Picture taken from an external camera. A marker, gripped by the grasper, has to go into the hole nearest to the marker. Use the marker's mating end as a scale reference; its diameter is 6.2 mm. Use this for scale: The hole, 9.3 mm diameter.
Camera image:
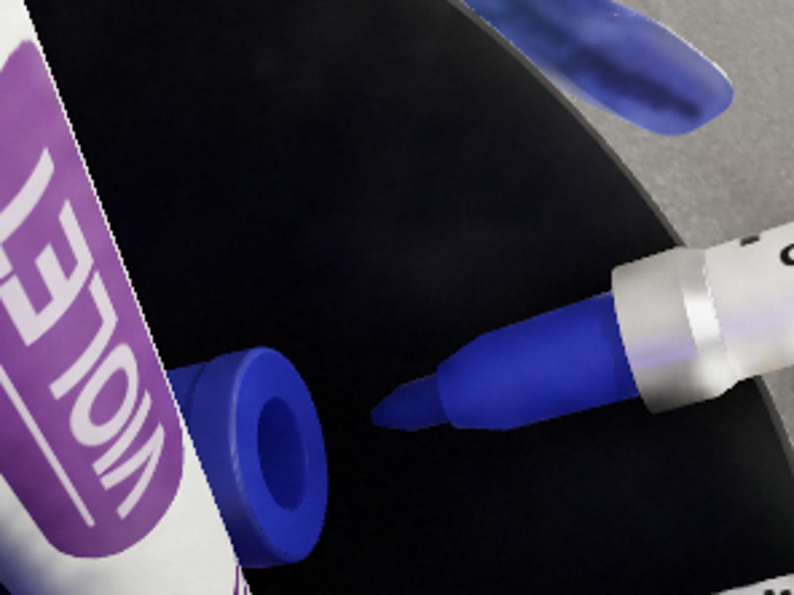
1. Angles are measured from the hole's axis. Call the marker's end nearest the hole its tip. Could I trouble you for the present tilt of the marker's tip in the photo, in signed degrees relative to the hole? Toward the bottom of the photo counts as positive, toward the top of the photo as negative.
+6°

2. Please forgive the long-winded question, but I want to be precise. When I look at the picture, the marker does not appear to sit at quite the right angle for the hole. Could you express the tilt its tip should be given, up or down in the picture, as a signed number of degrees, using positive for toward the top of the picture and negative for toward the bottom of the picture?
+6°

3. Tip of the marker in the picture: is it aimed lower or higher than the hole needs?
lower

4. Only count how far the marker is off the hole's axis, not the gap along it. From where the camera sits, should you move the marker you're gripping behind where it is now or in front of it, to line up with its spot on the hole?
In front

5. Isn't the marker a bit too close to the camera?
No

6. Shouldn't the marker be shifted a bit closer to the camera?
Yes

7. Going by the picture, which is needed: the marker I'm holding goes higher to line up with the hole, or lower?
lower

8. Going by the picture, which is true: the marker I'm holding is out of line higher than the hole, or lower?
higher
